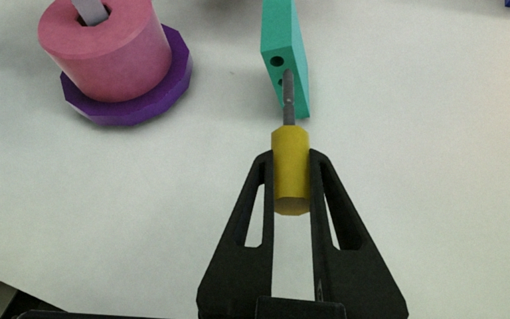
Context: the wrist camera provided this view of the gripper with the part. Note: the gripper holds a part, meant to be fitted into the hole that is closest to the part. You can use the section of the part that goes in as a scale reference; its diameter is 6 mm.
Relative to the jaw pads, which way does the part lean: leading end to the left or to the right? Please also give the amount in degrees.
Left, 1°
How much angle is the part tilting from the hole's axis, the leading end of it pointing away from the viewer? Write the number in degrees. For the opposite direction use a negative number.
8
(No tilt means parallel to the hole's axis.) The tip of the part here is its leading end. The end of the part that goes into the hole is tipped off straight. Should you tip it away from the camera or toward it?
toward
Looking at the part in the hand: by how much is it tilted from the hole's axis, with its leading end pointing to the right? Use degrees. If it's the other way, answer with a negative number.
-1
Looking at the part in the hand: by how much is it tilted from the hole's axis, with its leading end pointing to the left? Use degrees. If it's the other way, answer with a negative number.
1
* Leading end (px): x=287, y=70
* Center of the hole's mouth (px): x=276, y=61
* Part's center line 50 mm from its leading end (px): x=289, y=141
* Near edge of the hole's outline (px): x=276, y=56
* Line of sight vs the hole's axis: 45°
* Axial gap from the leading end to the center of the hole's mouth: 7.2 mm
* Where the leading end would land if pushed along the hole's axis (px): x=287, y=61
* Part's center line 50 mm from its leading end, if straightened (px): x=288, y=149
